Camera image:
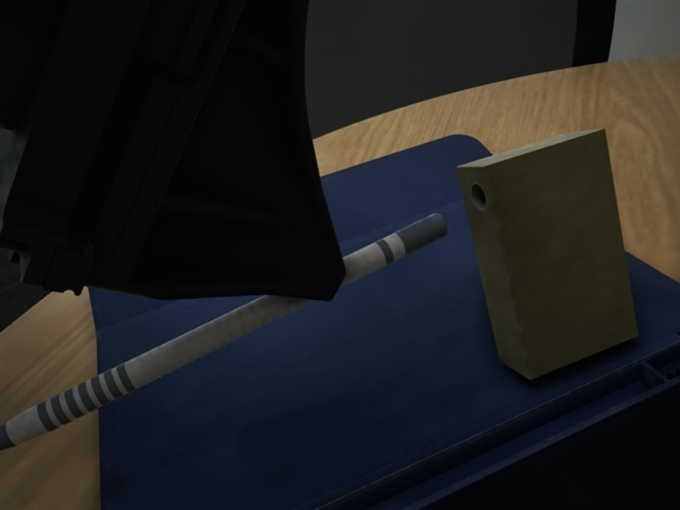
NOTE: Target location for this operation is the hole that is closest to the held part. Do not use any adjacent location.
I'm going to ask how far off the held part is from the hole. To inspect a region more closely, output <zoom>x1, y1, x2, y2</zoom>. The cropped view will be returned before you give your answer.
<zoom>390, 130, 530, 270</zoom>
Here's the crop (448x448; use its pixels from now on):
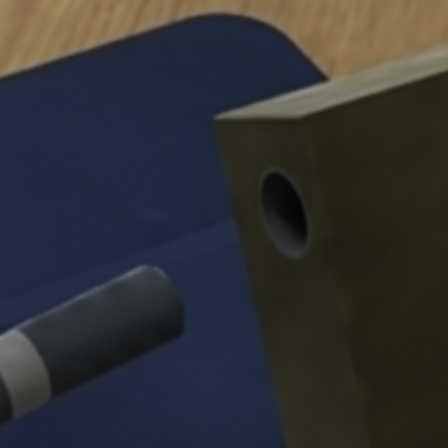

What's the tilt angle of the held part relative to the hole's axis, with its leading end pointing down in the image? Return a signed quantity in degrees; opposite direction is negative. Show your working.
Leading end at [165, 300]
20 mm back along its center line: [14, 373]
If it were straight, that would be at [3, 353]
The difference has a component of 22.2 px down in the image
At about 9.06 px/mm, that's 22.2 / 9.06 = 2.5 mm
Its back end leans asin(2.5 / 20) = 7° that way, so its leading end points up in the image
=> -7

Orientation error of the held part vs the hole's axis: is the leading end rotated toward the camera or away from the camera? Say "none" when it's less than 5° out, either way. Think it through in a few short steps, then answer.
If it were straight, the held part would be seen about 68° from end-on
It's seen about 65° from end-on
Its back end leans 68 - 65 = 3° toward the camera, so its leading end points away from the camera
=> none

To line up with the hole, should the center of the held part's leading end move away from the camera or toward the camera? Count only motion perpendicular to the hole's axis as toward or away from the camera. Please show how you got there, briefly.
Leading end at [165, 300], hole at [283, 214]
Gap along the axis ≈ 14.7 mm
Pushed straight in, it lands at [279, 262]
Its miss has a component of 18.7 px away from the camera
Scale that way ≈ 4.07 px/mm
Offset = 18.7 / 4.07 = 4.6 mm
=> Toward

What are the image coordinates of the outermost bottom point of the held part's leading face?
[182, 336]

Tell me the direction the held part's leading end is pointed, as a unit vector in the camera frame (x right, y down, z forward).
[0.88, -0.42, 0.24]
